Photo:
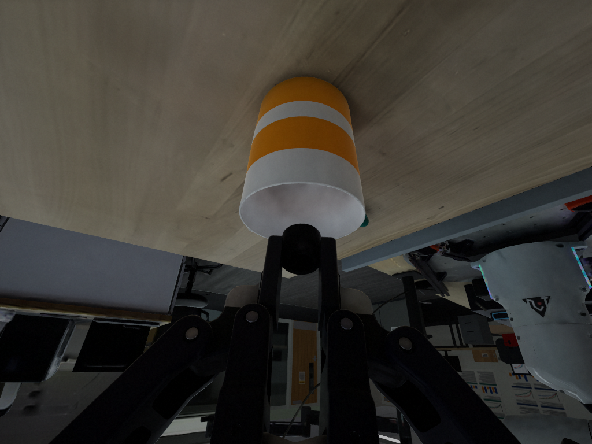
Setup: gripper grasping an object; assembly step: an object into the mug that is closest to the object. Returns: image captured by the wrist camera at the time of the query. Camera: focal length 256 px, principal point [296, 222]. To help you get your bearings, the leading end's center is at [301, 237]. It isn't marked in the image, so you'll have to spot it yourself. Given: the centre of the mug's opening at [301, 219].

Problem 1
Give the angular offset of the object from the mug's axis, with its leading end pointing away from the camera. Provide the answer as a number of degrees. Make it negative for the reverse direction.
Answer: 20
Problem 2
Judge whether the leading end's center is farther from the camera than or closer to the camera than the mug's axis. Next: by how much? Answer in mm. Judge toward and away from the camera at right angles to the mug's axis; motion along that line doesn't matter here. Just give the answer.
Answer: 7.6 mm closer
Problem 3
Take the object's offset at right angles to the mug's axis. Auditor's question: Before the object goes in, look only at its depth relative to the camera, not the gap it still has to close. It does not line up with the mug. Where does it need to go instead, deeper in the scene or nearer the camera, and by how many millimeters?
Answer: Deeper in the scene, 7.6 mm
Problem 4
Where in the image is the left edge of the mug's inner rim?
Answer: [242, 217]
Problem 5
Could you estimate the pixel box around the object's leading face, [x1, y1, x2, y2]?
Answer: [282, 223, 320, 250]
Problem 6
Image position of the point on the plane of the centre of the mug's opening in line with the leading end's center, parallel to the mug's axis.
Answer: [301, 212]
